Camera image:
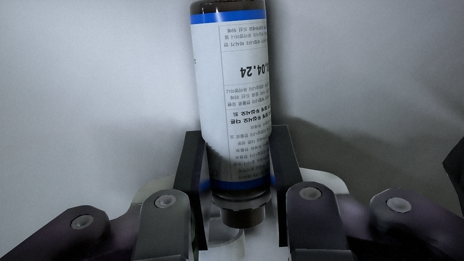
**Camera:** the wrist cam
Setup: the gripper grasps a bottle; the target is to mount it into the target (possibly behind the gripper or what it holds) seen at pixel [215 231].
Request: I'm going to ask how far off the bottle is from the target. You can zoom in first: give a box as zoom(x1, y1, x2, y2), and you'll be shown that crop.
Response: zoom(120, 11, 370, 261)
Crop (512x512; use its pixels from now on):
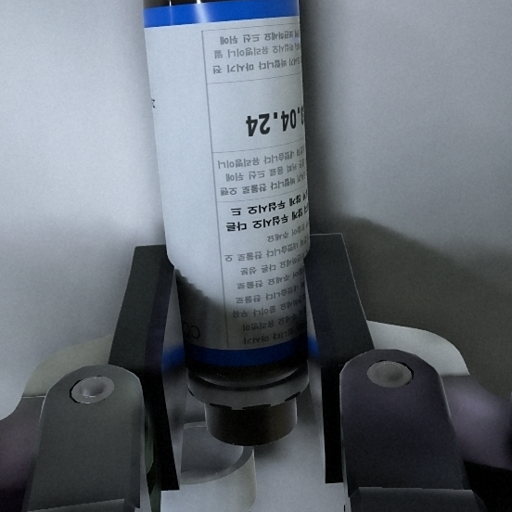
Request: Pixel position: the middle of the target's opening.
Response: (195, 450)
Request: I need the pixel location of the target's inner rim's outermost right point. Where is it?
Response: (243, 444)
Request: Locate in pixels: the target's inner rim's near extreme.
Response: (196, 478)
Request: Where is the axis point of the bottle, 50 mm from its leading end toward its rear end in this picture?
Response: (230, 147)
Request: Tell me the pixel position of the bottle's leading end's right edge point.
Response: (296, 418)
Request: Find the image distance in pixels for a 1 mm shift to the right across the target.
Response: 5.4
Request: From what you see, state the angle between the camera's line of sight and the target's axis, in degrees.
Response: 59°
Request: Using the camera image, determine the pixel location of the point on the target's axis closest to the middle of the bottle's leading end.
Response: (191, 423)
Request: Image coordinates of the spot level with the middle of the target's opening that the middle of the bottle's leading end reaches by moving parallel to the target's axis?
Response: (254, 450)
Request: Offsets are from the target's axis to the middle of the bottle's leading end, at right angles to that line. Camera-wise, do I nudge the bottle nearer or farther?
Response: farther
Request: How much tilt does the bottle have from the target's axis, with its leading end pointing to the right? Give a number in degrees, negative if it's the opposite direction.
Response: -1
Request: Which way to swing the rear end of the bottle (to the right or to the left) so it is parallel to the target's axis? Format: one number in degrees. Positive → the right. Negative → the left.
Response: -1
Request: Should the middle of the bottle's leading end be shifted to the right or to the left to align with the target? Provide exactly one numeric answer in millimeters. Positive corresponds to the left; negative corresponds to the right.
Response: +10.8
